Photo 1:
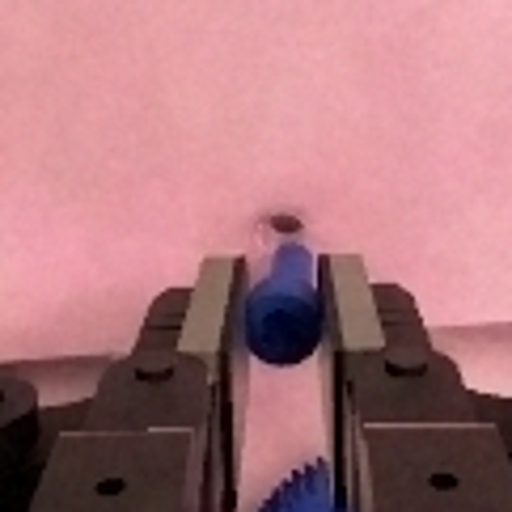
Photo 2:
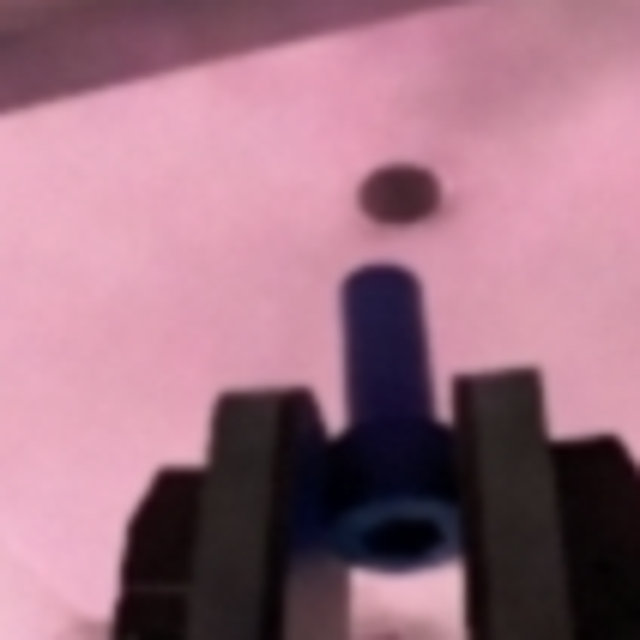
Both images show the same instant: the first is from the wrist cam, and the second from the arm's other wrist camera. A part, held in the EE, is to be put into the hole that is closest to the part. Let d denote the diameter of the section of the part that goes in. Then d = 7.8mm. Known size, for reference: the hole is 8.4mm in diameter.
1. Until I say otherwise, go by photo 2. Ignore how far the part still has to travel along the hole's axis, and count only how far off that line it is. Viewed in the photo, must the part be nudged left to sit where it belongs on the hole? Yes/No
No
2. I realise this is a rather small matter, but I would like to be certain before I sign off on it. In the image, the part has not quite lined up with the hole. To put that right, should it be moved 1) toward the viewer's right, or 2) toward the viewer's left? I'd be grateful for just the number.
1
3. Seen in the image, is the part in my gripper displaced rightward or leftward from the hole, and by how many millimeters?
Leftward, 2.7 mm
